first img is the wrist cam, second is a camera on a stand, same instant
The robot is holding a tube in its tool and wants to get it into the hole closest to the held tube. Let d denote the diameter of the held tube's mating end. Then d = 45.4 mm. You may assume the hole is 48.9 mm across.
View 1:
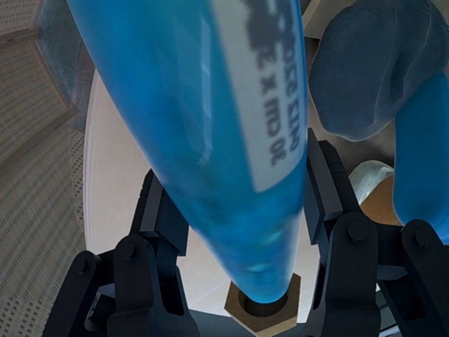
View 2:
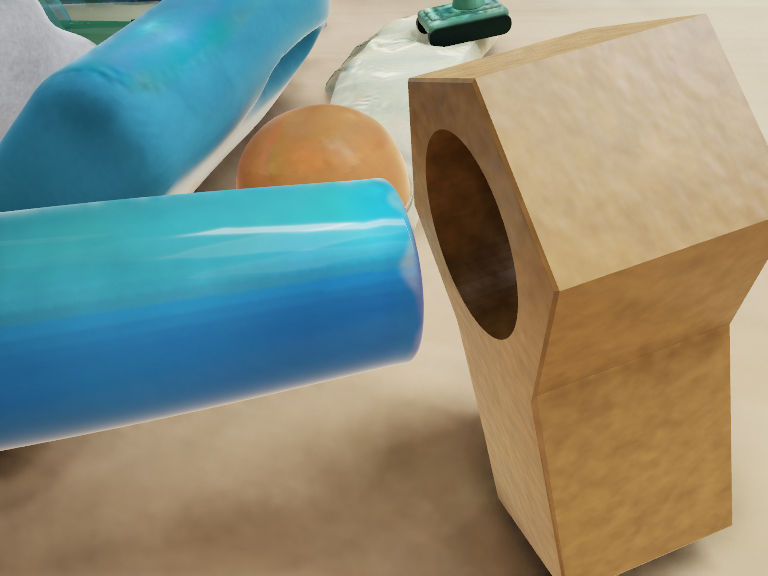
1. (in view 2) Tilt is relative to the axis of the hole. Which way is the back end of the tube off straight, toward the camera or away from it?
Toward the camera, by 5°.
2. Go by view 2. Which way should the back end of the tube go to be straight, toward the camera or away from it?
Away from the camera, by 5°.
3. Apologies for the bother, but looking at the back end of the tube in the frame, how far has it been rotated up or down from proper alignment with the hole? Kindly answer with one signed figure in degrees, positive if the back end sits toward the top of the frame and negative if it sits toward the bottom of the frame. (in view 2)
+9°
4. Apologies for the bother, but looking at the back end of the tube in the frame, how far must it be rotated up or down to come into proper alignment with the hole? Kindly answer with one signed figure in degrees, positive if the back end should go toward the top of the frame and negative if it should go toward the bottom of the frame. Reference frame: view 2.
-9°
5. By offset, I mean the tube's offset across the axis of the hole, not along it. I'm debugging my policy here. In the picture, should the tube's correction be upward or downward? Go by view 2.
Upward
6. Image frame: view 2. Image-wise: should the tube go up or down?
Up
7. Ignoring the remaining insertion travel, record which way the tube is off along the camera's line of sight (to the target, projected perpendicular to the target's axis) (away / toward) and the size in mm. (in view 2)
Away, 7.3 mm
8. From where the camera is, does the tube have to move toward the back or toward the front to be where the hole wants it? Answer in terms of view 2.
front
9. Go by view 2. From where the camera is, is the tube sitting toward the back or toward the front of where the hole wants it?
back
